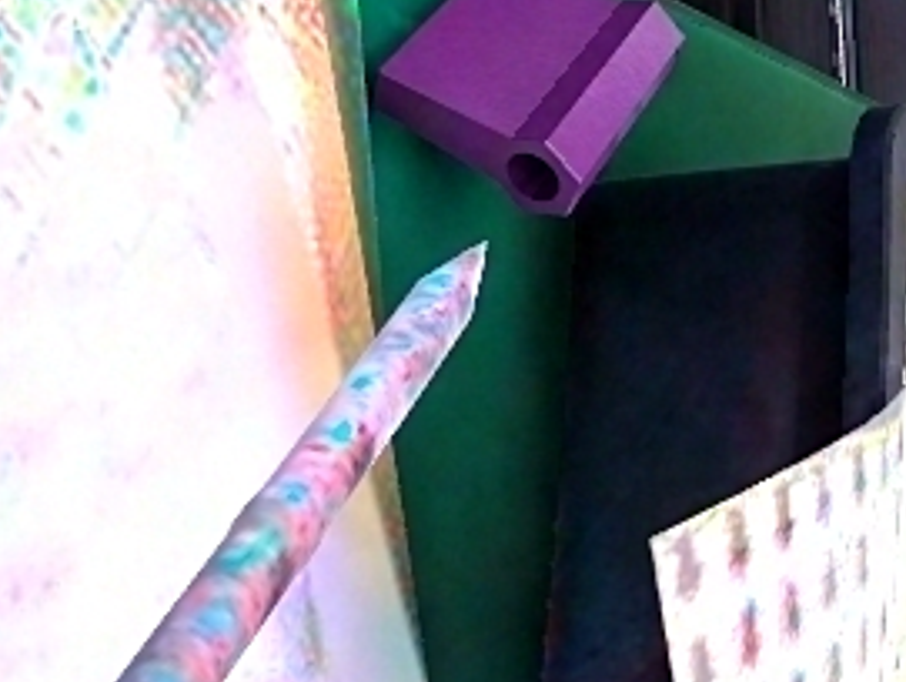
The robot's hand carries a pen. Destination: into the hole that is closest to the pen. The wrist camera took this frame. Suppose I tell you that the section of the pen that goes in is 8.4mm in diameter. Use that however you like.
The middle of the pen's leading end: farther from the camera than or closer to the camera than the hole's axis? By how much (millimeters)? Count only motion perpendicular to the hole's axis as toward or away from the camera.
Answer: closer, 7 mm
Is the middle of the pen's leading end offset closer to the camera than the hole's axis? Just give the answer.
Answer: yes
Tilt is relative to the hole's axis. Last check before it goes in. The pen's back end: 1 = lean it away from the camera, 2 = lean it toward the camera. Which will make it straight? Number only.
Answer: 1
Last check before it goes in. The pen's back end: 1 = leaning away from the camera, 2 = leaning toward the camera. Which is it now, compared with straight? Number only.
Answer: 2
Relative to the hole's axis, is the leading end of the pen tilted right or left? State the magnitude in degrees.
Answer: left, 1.3°
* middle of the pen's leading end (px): (484, 243)
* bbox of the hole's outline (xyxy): [506, 152, 559, 201]
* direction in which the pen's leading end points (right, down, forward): [0.44, -0.59, 0.67]
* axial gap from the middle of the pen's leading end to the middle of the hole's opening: 22 mm
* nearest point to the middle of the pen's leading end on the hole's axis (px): (466, 264)
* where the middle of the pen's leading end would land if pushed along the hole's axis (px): (552, 154)
